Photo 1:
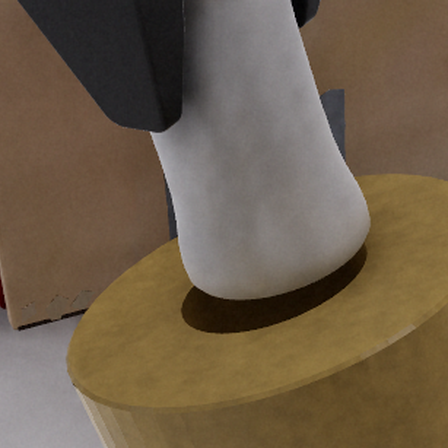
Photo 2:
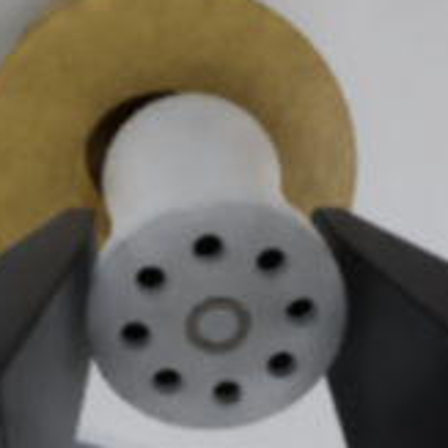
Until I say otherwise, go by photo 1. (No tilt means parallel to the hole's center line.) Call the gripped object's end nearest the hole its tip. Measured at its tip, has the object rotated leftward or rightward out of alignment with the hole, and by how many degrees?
Leftward, 2°

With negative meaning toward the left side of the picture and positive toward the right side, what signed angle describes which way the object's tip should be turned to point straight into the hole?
+2°

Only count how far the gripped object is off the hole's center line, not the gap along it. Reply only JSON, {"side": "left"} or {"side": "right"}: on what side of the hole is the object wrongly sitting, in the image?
{"side": "right"}

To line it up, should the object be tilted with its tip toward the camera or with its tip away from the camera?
Tilt it 3° with its tip toward the camera.

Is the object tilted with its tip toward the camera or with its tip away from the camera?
It's tilted 3° with its tip away from the camera.

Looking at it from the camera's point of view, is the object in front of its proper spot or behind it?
behind

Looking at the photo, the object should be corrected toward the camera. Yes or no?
Yes

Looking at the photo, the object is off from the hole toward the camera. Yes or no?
No
